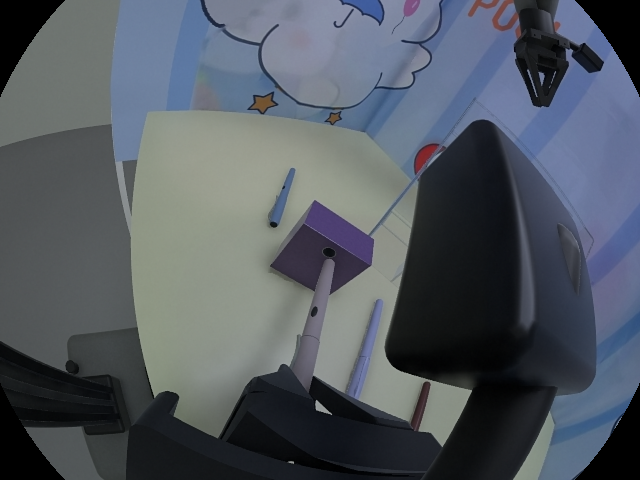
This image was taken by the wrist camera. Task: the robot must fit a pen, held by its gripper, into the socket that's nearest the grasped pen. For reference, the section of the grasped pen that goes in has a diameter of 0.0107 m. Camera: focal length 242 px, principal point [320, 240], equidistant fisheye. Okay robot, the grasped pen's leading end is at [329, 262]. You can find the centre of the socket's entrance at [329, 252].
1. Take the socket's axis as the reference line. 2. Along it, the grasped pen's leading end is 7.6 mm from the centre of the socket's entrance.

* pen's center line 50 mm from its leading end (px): [319, 302]
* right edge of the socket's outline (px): [335, 254]
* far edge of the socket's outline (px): [327, 256]
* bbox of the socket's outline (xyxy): [322, 247, 335, 257]
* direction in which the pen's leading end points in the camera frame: [0.18, -0.54, 0.82]
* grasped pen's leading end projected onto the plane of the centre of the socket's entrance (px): [331, 256]
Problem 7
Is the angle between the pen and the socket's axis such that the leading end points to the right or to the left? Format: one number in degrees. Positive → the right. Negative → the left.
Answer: -1.0
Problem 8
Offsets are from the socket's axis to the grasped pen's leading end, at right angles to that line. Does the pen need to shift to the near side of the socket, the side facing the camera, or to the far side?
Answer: near
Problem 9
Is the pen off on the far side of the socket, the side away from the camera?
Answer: Yes
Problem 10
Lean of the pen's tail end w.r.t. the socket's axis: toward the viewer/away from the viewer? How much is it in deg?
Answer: toward, 10.1°
